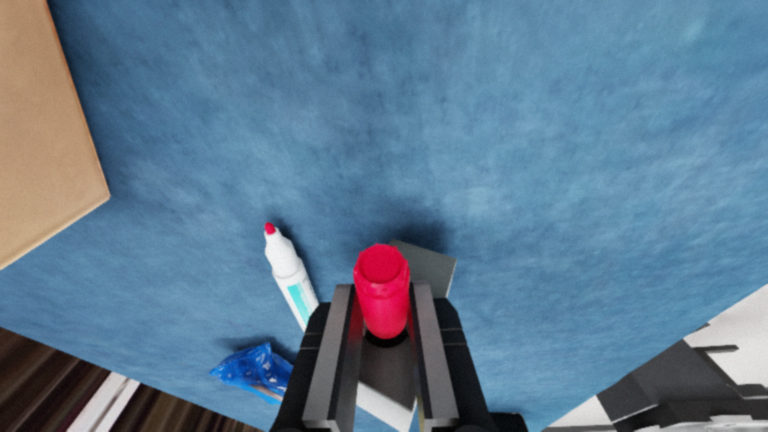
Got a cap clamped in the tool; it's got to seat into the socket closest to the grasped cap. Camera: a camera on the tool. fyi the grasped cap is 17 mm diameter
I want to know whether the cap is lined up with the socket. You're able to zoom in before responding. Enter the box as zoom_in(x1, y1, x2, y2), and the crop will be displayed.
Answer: zoom_in(280, 180, 480, 380)
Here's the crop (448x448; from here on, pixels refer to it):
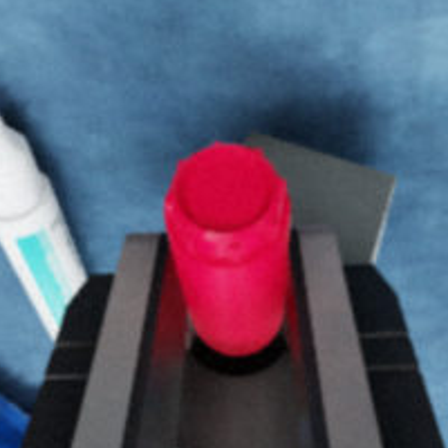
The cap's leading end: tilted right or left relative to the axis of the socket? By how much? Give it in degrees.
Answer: 1.1° right
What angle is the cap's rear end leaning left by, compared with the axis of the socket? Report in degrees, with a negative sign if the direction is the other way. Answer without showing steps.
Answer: +1.1
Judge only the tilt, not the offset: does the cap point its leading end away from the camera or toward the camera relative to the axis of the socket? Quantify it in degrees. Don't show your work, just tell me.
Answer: 9.7° away
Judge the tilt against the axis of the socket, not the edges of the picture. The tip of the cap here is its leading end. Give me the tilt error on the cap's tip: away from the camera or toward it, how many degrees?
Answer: Away from the camera, 9.7°
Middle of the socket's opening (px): (237, 314)
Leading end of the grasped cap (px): (237, 305)
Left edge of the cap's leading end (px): (190, 308)
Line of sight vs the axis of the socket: 26.4°
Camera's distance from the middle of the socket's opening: 10.7 cm
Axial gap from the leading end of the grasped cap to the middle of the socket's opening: 2.6 mm
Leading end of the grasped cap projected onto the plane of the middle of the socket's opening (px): (237, 312)
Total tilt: 9.8°
